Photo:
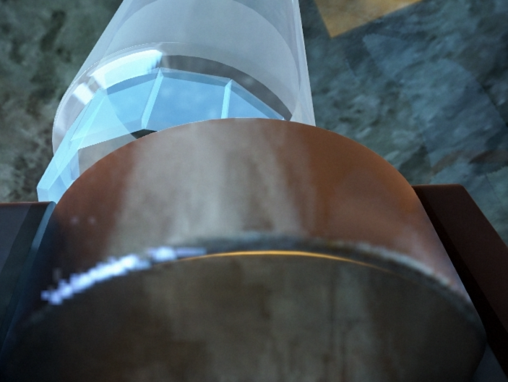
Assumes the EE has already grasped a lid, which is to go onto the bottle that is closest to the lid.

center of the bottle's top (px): (172, 232)
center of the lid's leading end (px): (237, 272)
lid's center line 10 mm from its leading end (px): (242, 352)
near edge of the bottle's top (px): (180, 122)
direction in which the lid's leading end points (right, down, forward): [-0.04, -0.63, 0.78]
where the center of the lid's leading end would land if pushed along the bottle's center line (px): (240, 212)

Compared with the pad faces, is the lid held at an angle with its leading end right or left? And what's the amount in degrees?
left, 0.3 deg

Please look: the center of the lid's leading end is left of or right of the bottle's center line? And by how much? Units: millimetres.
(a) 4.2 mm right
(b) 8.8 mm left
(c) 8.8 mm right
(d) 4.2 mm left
c

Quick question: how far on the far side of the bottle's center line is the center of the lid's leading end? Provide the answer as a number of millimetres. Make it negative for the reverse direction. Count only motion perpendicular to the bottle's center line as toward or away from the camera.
-5.5

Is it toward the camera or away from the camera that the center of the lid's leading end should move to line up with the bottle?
away

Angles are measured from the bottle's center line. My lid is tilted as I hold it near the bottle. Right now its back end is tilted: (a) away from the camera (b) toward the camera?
b

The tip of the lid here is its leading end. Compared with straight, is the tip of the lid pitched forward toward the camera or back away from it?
The tip is pitched back away from the camera.

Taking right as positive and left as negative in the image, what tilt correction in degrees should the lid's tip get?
5.3°
